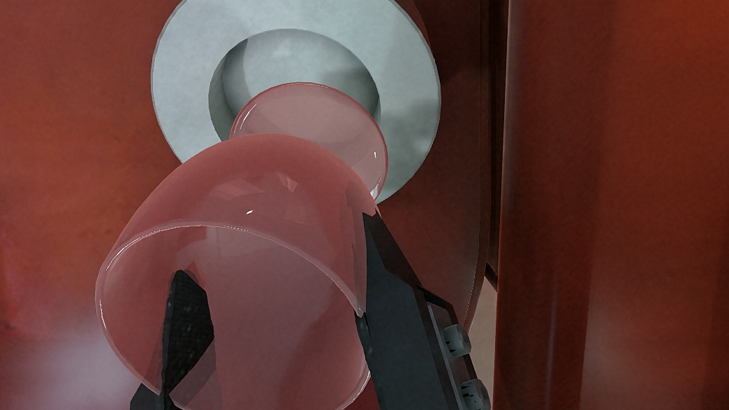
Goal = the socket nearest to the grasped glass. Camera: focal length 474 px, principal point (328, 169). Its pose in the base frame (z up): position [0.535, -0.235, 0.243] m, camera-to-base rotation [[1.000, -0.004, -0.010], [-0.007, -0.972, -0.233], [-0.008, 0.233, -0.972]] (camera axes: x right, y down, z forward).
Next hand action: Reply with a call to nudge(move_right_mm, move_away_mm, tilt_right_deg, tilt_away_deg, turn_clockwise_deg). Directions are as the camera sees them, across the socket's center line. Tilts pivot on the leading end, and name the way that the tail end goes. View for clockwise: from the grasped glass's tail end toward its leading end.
nudge(-8.6, -13.7, 6, 6, 0)
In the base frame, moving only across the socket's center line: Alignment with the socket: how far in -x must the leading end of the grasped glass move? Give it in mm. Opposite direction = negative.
5.2
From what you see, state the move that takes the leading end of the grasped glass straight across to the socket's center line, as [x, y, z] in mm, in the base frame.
[-5.2, 14.3, 5.4]
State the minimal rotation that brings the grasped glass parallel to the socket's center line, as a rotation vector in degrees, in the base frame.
[7, 4, 2]
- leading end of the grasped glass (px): (308, 157)
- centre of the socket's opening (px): (294, 113)
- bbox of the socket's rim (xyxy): [208, 28, 380, 182]
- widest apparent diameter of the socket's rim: 175 px
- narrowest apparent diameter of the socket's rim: 151 px
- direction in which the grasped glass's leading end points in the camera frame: [0.15, -0.46, 0.87]
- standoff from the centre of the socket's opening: 5.8 mm
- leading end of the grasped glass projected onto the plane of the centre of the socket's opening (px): (309, 149)
